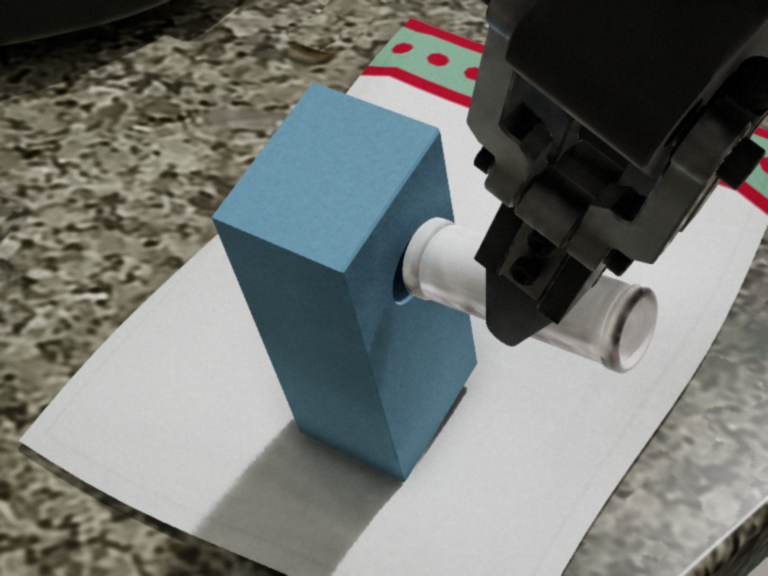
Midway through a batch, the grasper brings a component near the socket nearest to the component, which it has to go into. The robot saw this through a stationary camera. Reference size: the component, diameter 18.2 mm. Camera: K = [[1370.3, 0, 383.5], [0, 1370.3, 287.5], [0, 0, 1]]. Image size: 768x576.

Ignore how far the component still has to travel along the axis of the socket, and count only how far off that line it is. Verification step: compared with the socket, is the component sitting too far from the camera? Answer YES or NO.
NO
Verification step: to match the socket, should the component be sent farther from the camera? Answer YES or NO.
YES
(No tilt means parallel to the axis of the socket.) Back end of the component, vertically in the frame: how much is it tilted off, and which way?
2°, up
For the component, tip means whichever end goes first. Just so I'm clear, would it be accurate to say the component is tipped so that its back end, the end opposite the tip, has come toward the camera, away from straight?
Yes
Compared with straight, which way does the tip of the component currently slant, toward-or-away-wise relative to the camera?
Away from the camera
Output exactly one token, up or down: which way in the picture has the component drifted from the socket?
up
